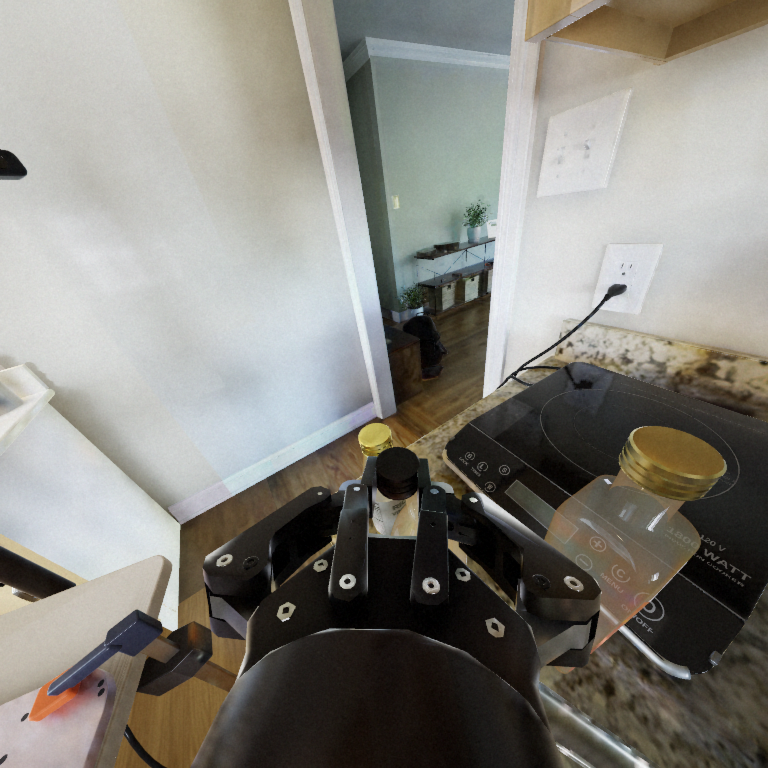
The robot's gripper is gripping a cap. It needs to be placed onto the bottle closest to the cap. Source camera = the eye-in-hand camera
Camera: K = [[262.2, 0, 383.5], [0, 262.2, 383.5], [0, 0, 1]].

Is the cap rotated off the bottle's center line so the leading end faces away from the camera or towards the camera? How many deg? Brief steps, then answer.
Leading end at (397, 480)
10 mm back along its center line: (397, 471)
If it were straight, that would be at (395, 471)
The difference has a component of 0.3 px away from the camera
At about 1.26 px/mm, that's 0.3 / 1.26 = 0.2 mm
Its upper end leans asin(0.2 / 10) = 1° that way, so its leading end points towards the camera
Final answer: Towards, 1°
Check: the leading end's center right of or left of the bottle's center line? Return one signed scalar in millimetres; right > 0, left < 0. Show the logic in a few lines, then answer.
Leading end at (397, 480), bottle at (422, 498)
Gap along the axis ≈ 24.5 mm
Pushed straight on, it lands at (401, 501)
Its miss has a component of 21.4 px left
Scale that way ≈ 1.37 px/mm
Offset = 21.4 / 1.37 = 15.6 mm
Final answer: -15.6
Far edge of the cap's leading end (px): (395, 463)
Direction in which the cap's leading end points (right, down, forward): [0.04, 0.84, 0.53]
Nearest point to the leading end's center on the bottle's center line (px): (420, 477)
